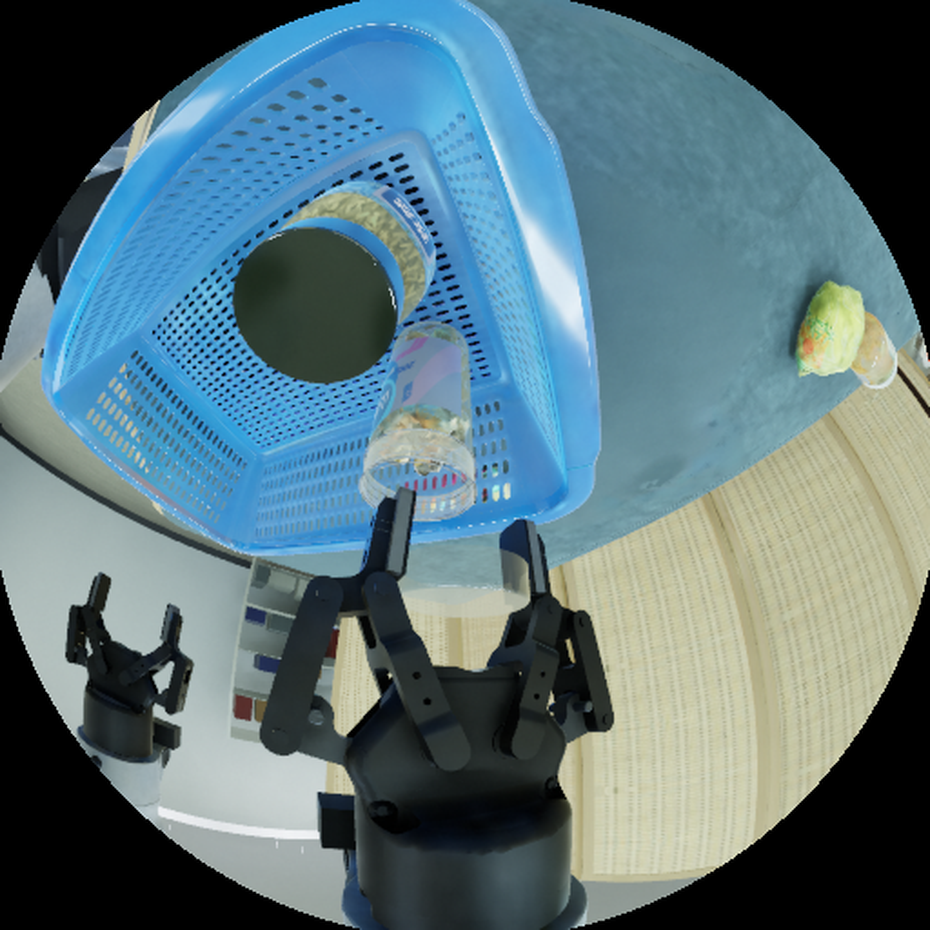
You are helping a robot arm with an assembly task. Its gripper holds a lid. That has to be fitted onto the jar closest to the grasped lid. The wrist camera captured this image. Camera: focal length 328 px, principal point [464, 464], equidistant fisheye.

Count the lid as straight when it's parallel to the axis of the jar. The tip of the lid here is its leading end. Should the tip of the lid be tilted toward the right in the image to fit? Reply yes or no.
no
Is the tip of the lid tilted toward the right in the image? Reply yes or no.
yes
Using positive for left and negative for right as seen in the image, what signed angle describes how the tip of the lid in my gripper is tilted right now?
-2°
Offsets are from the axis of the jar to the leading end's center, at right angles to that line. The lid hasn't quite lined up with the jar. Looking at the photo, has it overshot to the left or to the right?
It has overshot to the right.
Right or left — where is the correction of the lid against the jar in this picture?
Left
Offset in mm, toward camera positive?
-2.8 mm
